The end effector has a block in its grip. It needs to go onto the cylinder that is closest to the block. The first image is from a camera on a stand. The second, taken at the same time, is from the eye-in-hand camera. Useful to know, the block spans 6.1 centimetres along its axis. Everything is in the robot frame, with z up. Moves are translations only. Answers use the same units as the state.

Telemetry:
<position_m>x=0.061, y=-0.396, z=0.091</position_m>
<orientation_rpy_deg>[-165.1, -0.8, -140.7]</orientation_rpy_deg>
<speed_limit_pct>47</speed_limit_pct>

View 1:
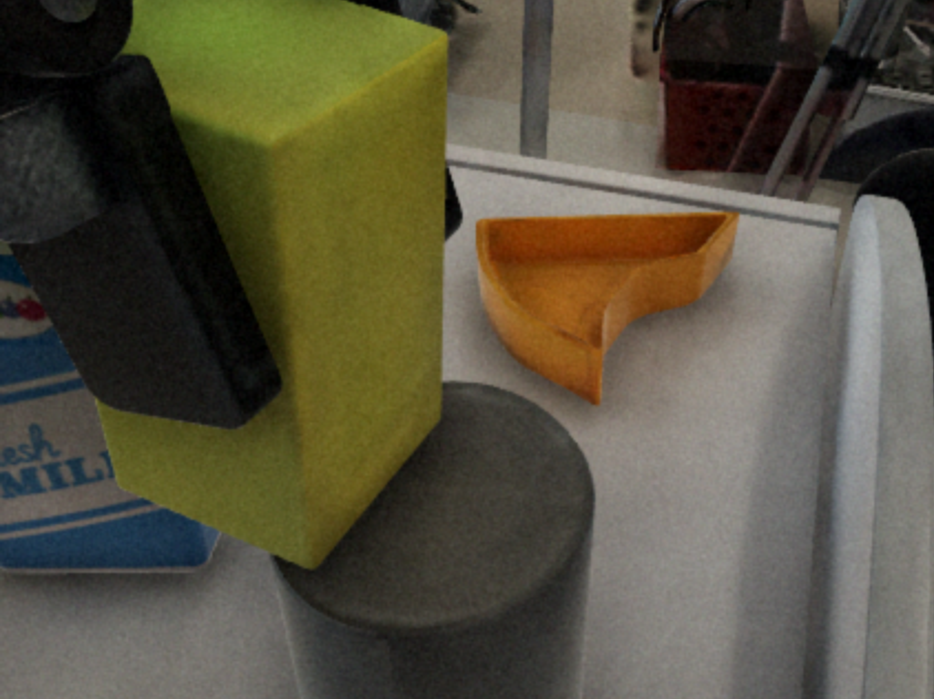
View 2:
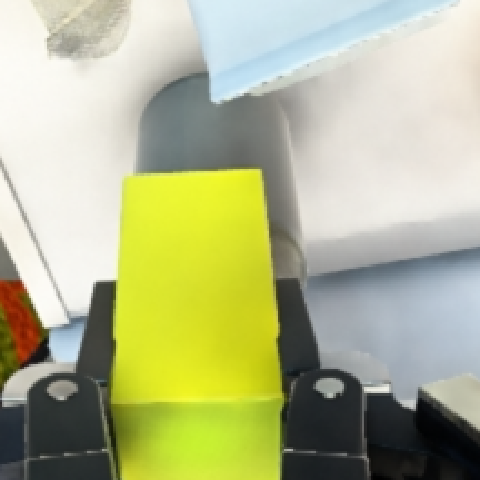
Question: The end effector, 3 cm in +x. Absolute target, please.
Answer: x=0.091, y=-0.396, z=0.091

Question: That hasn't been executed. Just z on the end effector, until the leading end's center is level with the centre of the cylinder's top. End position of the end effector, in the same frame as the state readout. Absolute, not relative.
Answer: x=0.061, y=-0.396, z=0.088
